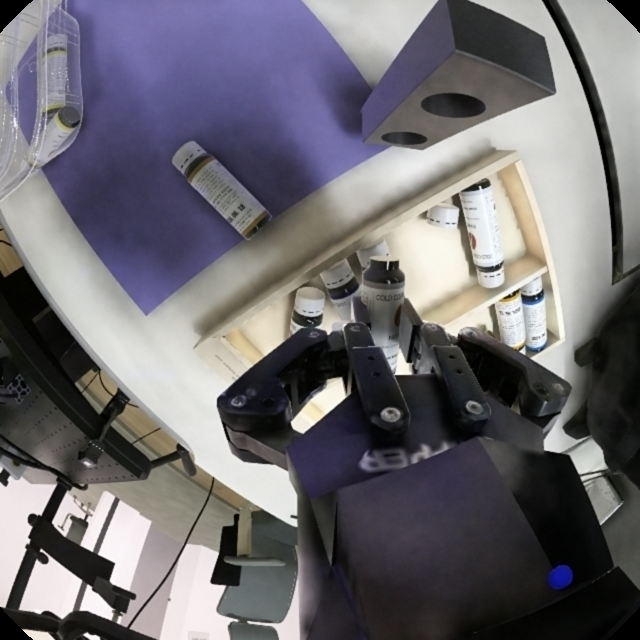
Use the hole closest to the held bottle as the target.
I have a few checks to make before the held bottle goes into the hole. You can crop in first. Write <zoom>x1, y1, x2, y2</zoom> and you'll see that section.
<zoom>230, 90, 530, 390</zoom>
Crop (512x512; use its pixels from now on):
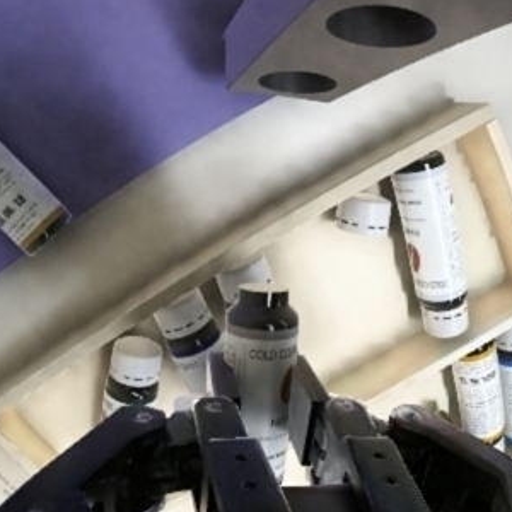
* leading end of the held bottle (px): (263,287)
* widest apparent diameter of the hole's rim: 79 px
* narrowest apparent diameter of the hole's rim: 22 px
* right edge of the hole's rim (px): (337,85)
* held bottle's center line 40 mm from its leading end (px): (257,404)
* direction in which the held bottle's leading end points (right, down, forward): [-0.01, -0.92, -0.38]
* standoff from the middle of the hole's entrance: 66 mm
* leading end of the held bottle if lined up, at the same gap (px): (293,289)
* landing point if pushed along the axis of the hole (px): (267,82)

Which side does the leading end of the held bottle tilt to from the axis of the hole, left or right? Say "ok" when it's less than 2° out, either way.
ok

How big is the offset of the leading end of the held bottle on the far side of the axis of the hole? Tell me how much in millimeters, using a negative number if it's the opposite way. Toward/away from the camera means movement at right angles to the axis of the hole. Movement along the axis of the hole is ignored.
0
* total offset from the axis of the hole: 9 mm
